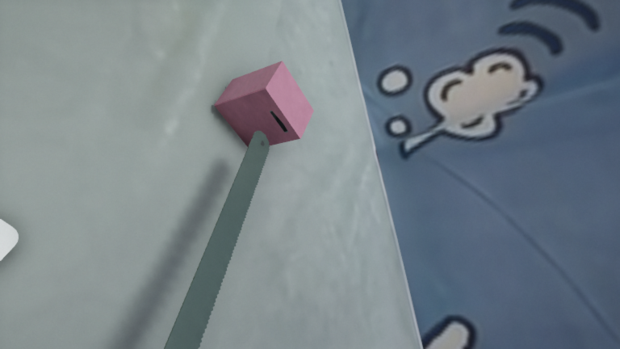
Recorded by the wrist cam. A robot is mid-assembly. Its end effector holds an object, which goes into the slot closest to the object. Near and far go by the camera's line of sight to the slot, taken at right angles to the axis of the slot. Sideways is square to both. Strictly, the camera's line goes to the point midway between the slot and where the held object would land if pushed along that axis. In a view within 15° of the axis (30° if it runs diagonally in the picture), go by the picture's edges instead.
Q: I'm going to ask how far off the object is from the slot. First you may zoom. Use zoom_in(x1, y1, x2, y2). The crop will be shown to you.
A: zoom_in(210, 80, 340, 210)
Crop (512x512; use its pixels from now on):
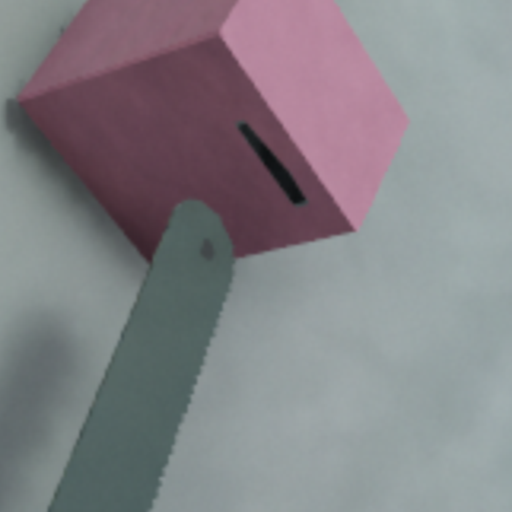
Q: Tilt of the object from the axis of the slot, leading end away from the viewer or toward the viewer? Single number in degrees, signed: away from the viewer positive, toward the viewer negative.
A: 6.9
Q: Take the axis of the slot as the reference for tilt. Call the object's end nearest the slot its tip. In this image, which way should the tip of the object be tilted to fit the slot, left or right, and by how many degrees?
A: Right, 5.4 degrees
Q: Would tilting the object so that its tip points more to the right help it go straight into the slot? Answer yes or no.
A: yes
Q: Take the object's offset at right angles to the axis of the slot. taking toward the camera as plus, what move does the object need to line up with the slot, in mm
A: -2.2 mm
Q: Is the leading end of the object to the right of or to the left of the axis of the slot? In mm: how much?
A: left, 3.0 mm
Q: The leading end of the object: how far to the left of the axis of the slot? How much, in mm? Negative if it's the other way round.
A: 3.0
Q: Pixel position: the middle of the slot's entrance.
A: (273, 163)
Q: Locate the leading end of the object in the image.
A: (216, 216)
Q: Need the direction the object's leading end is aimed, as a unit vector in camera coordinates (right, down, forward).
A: [0.17, -0.70, 0.69]
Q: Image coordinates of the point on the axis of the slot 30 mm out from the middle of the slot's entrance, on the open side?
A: (181, 335)
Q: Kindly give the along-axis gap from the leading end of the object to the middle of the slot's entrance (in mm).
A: 13.9 mm
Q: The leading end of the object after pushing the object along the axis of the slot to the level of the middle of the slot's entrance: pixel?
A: (257, 141)
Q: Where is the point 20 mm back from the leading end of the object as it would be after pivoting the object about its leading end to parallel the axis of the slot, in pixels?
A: (148, 337)
